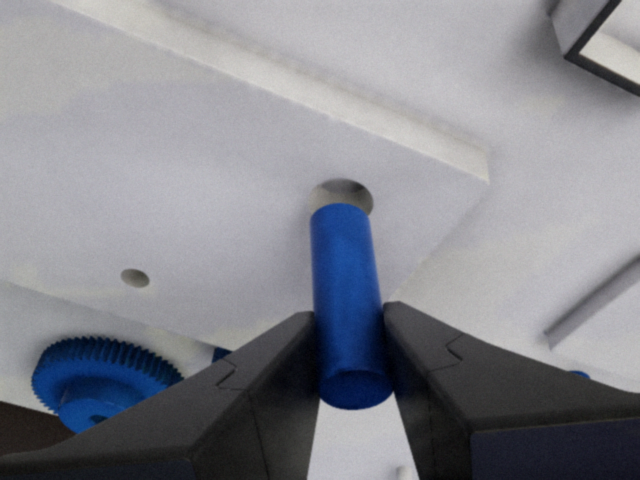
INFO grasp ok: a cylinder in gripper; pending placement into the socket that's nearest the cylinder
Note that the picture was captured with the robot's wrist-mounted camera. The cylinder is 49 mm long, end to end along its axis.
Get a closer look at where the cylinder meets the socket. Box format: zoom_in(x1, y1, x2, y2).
zoom_in(90, 80, 480, 470)
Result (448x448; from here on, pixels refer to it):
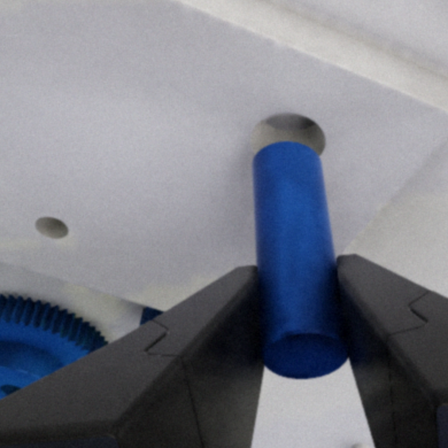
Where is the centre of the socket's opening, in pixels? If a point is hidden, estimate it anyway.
(287, 142)
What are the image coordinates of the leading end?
(286, 165)
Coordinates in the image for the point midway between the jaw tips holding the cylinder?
(306, 275)
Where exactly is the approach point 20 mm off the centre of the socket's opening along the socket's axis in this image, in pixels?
(283, 204)
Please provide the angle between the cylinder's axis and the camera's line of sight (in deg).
43.5°
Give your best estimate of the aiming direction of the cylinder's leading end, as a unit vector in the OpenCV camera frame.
[-0.04, -0.70, 0.71]
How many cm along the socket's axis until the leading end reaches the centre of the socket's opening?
0.98 cm
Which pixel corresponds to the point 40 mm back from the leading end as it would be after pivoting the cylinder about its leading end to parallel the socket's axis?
(276, 315)
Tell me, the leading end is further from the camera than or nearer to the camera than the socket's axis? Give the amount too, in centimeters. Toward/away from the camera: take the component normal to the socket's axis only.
nearer, 0.19 cm
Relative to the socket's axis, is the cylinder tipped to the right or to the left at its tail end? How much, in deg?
right, 6.2°
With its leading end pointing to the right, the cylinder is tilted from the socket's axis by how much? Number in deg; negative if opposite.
-6.2
